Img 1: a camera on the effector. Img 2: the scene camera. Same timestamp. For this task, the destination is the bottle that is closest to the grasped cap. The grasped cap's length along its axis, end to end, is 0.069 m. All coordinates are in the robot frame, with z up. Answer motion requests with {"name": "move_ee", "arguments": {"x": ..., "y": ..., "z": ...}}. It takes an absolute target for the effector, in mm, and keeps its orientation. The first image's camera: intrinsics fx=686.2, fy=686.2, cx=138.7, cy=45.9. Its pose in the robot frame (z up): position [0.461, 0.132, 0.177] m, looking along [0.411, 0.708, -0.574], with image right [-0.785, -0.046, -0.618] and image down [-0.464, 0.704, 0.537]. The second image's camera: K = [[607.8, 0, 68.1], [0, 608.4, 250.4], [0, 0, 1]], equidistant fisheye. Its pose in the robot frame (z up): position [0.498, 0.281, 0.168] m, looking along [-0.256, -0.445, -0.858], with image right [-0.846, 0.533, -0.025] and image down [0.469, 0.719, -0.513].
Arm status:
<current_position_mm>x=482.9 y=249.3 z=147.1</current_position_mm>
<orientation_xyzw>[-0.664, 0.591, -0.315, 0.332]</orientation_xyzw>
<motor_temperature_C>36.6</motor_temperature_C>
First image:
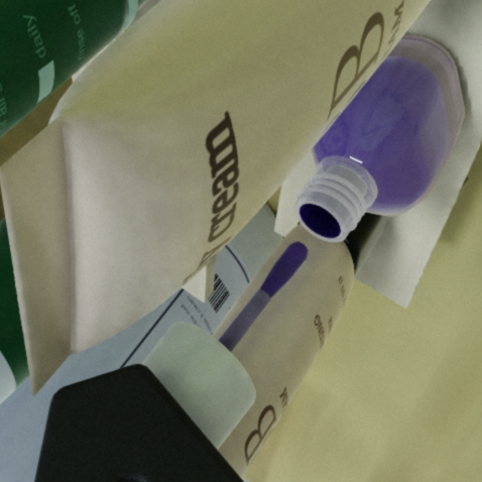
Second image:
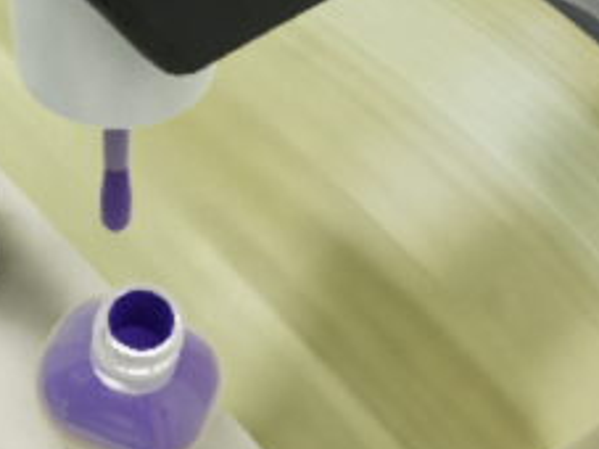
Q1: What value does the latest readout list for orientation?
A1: [-0.664, 0.591, -0.315, 0.332]
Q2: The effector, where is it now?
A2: x=482.9 y=249.3 z=147.1
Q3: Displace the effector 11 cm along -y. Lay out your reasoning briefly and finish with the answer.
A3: Now at x=482.9 y=249.3 z=147.1
Move by x=0.0 y=-110.0 z=0.0
x: 482.9 + 0.0 = 482.9
y: 249.3 - 110.0 = 139.3
z: 147.1 + 0.0 = 147.1
So: {"name": "move_ee", "arguments": {"x": 482.9, "y": 139.3, "z": 147.1}}
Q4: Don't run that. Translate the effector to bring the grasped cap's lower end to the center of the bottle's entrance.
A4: {"name": "move_ee", "arguments": {"x": 483.7, "y": 257.6, "z": 134.4}}
